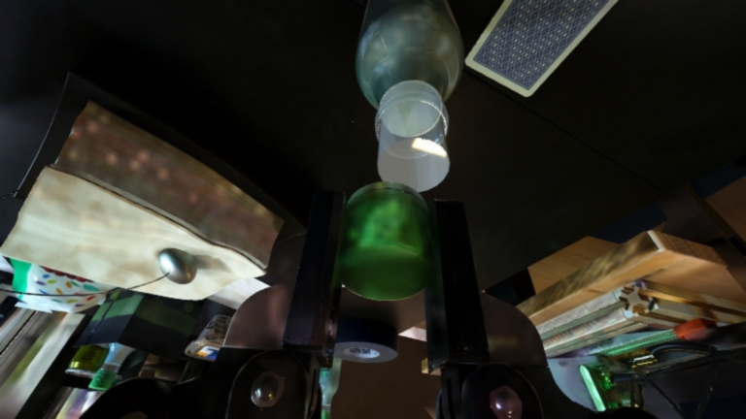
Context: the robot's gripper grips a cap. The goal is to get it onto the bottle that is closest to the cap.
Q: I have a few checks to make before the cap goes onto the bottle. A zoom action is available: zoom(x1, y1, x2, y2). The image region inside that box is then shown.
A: zoom(310, 80, 560, 330)
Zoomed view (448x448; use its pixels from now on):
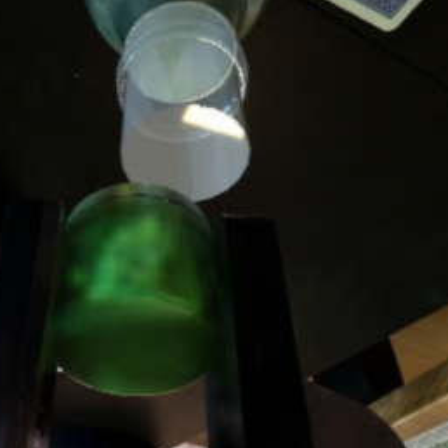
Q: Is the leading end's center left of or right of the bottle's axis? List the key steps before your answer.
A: Leading end at [137, 241], bottle at [184, 158]
Gap along the axis ≈ 8.2 mm
Pushed straight on, it lands at [138, 206]
Its miss has a component of 46.8 px left
Scale that way ≈ 5.83 px/mm
Offset = 46.8 / 5.83 = 8.0 mm
Answer: left
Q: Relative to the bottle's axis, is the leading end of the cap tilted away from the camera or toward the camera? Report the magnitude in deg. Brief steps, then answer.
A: If it were straight, the cap would be seen about 50° from end-on
It's seen about 42° from end-on
Its back end leans 50 - 42 = 8° toward the camera, so its leading end points away from the camera
Answer: 8° away
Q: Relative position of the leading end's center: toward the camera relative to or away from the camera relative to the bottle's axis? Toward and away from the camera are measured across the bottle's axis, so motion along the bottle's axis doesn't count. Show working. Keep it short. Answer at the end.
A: Leading end at [137, 241], bottle at [184, 158]
Gap along the axis ≈ 8.2 mm
Pushed straight on, it lands at [138, 206]
Its miss has a component of 47.4 px away from the camera
Scale that way ≈ 4.23 px/mm
Offset = 47.4 / 4.23 = 11.2 mm
Answer: away
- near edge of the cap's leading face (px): [134, 181]
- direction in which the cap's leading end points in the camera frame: [0.05, -0.66, 0.75]
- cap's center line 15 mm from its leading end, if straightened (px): [134, 316]
